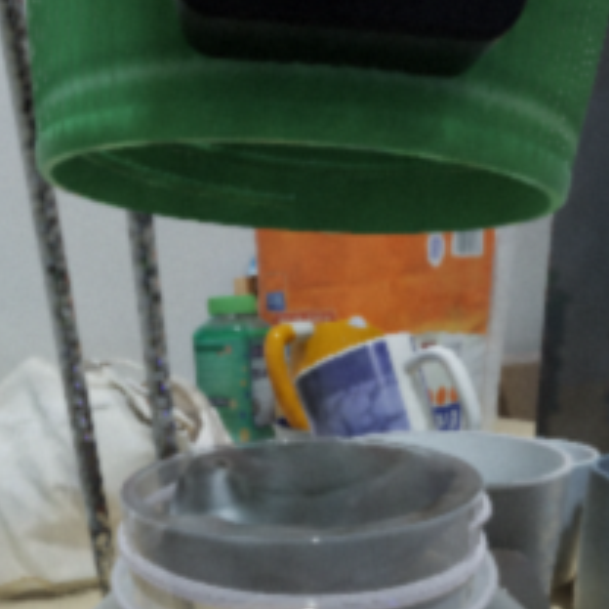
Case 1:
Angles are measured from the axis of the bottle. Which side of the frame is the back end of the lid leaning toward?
Right

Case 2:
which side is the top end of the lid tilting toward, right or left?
right

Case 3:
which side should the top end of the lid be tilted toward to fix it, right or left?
left

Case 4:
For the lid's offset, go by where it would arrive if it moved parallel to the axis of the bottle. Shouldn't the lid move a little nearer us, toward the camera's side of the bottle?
Yes

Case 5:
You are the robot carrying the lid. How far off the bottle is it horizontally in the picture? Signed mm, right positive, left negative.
+1 mm

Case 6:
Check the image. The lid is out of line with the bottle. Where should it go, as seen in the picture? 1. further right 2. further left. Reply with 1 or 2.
2

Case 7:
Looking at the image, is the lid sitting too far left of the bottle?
No
